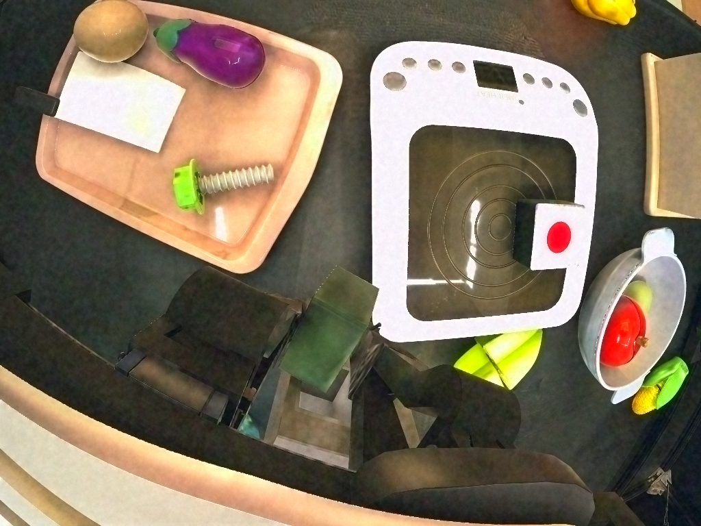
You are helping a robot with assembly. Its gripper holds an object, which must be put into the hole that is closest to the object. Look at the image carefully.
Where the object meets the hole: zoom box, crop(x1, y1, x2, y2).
crop(200, 240, 420, 460)
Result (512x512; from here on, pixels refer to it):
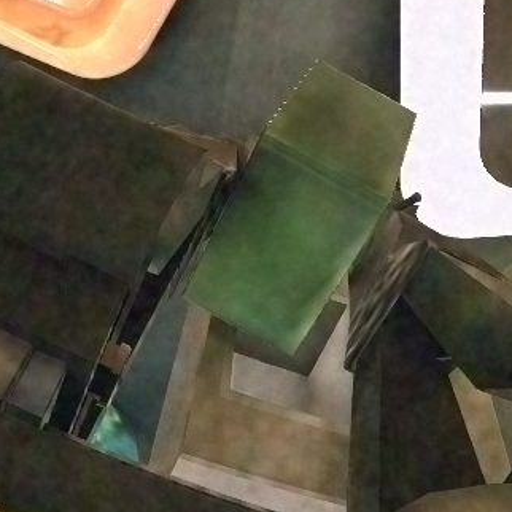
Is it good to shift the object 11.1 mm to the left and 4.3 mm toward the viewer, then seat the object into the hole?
No. That move goes the wrong way. Swing the object's rear end 4° to the left and 6° away from the viewer, pivoting on its leading end. Twist it 11° anticlockwise, as seen from its rear end. Move the object 11.1 mm to the right and 4.3 mm toward the viewer. Then push it straight in.
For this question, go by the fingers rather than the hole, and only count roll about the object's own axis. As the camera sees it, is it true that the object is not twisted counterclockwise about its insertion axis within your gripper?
Yes
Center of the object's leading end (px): (264, 273)
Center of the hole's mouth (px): (295, 342)
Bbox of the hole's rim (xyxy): [227, 269, 356, 428]
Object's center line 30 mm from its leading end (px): (331, 153)
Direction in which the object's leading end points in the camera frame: [-0.44, 0.83, 0.35]
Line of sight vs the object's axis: 52°
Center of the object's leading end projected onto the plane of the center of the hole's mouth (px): (249, 306)
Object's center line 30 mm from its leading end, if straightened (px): (325, 142)
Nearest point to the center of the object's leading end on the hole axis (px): (312, 310)
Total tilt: 7°
